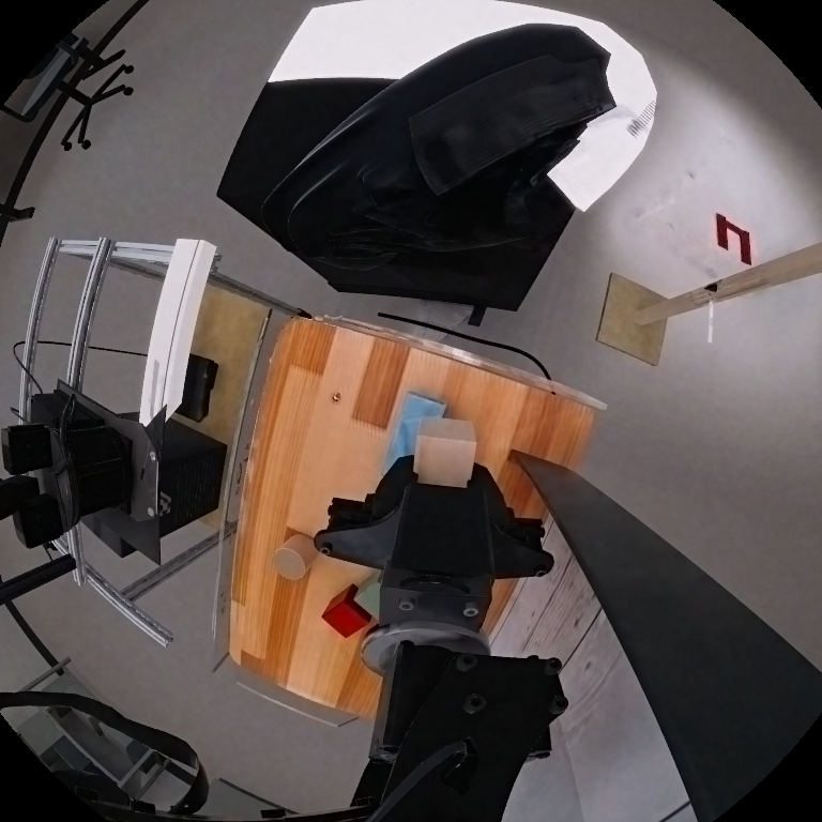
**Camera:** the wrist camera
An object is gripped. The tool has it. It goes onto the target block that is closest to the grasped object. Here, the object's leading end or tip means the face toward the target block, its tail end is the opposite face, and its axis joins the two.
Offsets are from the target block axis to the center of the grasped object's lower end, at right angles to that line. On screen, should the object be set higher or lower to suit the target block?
higher
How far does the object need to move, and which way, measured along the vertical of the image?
10.4 mm toward the top
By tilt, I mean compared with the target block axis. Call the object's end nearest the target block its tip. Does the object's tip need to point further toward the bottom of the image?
Yes
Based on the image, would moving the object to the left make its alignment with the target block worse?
No
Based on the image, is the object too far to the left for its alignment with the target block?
No
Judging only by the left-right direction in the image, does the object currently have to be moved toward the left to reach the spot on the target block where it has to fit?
Yes
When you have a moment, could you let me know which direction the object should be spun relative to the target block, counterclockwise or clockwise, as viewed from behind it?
Clockwise
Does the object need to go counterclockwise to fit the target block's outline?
No
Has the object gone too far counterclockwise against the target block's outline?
Yes
